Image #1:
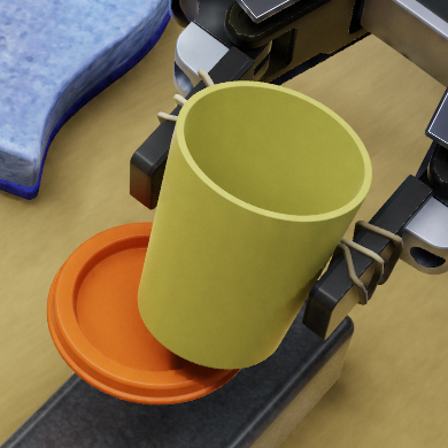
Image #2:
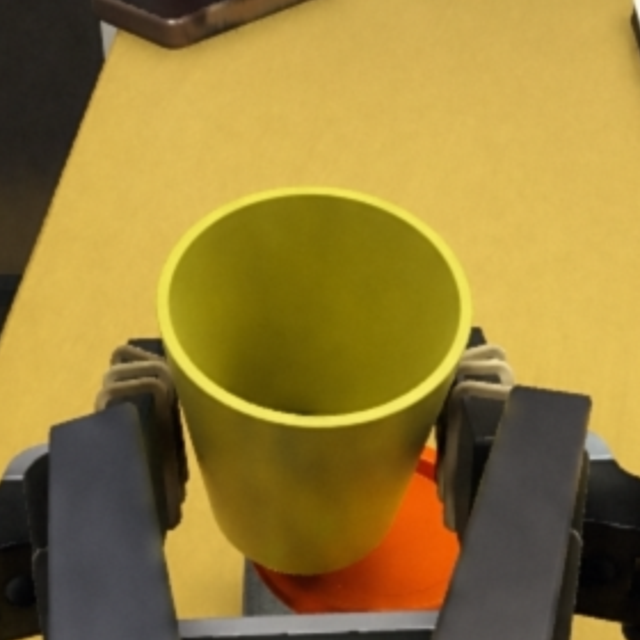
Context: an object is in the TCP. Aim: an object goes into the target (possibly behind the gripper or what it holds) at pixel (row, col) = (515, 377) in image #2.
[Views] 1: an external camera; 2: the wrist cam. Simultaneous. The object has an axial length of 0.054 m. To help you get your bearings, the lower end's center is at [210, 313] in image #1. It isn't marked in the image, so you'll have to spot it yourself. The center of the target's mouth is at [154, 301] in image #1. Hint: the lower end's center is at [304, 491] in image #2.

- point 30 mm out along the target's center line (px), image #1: [167, 228]
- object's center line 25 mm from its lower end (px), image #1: [239, 240]
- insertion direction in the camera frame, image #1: [-0.11, 0.57, 0.82]
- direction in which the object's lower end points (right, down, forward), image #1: [-0.26, 0.68, 0.68]
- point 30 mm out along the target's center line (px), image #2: [393, 399]
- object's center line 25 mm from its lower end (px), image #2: [308, 414]
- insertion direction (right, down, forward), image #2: [-0.05, 0.67, 0.74]
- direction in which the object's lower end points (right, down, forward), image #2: [-0.04, 0.49, 0.87]
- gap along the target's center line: 8 mm
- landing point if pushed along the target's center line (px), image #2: [302, 519]
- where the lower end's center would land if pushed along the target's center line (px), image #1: [206, 331]

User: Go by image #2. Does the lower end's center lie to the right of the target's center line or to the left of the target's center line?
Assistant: left

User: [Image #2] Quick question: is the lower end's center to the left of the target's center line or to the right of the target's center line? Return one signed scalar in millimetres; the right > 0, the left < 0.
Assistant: -15

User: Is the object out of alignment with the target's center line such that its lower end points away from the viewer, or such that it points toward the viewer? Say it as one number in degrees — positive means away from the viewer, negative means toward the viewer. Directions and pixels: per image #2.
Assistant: 13

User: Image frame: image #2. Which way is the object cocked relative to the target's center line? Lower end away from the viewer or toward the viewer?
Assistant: away

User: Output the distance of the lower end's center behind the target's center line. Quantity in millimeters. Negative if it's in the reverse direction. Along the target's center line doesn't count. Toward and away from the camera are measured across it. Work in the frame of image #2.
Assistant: -3

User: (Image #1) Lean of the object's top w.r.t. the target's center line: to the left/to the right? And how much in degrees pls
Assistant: 7° right
